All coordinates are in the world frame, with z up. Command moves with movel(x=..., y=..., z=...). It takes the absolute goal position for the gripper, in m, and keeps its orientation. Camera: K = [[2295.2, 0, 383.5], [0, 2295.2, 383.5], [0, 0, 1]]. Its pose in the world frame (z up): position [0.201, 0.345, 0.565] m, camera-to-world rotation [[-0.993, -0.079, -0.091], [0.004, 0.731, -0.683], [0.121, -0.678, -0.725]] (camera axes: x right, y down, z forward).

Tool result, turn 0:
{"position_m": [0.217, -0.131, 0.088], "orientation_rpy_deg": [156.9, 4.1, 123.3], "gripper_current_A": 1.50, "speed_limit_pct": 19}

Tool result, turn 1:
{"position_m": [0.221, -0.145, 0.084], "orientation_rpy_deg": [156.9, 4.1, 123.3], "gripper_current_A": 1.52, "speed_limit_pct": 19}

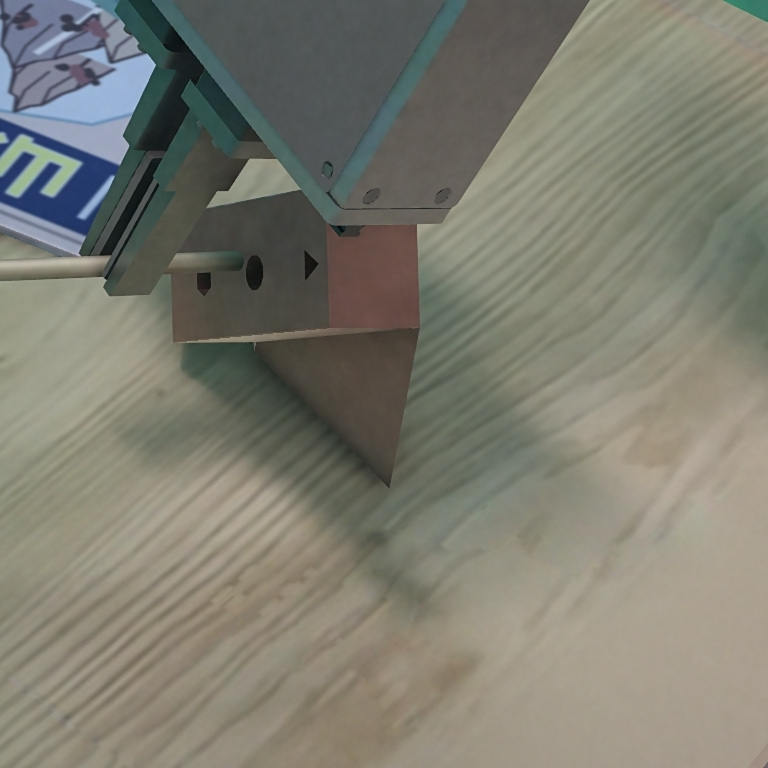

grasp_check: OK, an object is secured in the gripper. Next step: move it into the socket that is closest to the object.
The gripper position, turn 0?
[0.217, -0.131, 0.088]
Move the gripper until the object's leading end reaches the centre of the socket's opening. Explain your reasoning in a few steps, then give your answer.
Now at [0.221, -0.145, 0.084]
Move by [-0.005, 0.003, -0.001]
x: 0.221 - 0.005 = 0.216
y: -0.145 + 0.003 = -0.142
z: 0.084 - 0.001 = 0.083
Answer: movel(x=0.216, y=-0.142, z=0.083)
